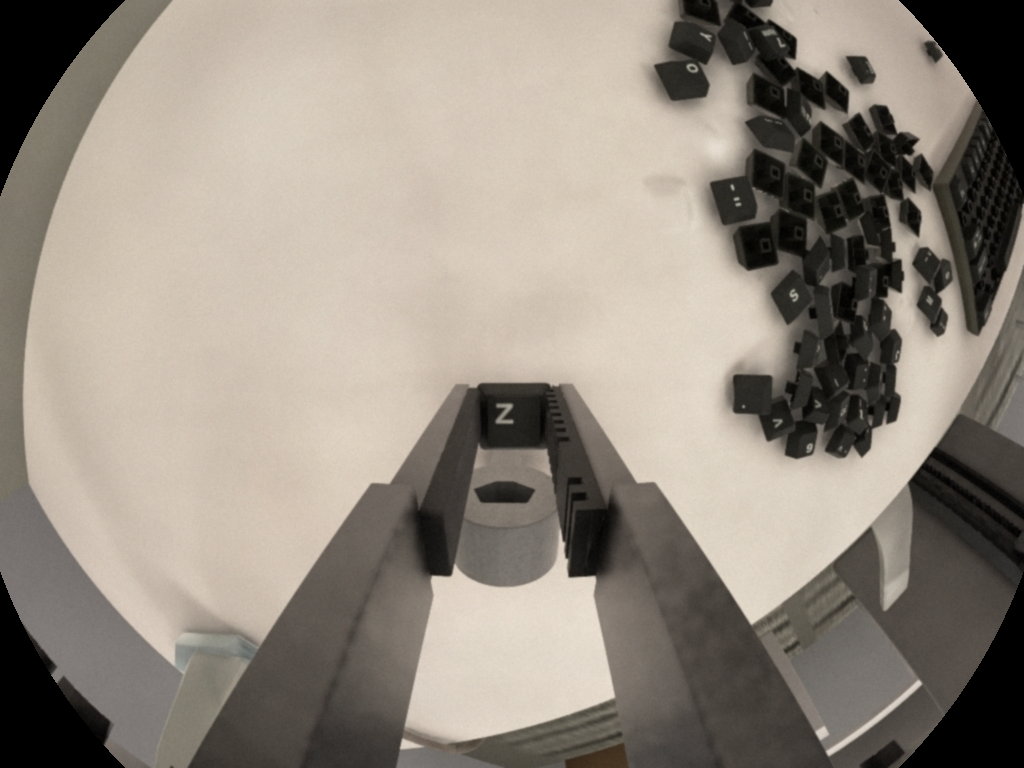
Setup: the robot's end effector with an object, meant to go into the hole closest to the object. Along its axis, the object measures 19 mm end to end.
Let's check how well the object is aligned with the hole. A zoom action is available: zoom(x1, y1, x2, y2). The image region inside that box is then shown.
zoom(340, 310, 620, 590)
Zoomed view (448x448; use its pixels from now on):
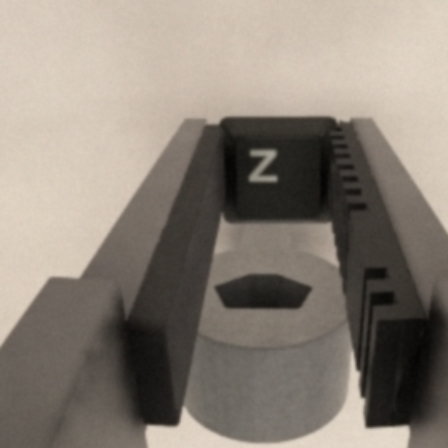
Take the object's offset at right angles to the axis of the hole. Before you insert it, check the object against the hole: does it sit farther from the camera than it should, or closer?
Closer
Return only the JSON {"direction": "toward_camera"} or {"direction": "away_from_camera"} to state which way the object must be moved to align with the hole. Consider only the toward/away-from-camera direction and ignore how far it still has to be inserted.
{"direction": "away_from_camera"}
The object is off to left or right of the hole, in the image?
Right
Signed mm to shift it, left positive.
2.8 mm
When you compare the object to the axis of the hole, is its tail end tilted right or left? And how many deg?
1 deg left
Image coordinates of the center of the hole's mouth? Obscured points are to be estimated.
(263, 290)
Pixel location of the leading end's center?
(278, 227)
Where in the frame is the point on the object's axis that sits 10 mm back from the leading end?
(278, 170)
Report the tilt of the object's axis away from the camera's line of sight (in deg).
62
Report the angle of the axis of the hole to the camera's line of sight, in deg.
57
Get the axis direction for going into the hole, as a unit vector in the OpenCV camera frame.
[-0.01, 0.96, 0.29]
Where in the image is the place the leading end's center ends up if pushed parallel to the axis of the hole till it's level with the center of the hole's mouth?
(278, 321)
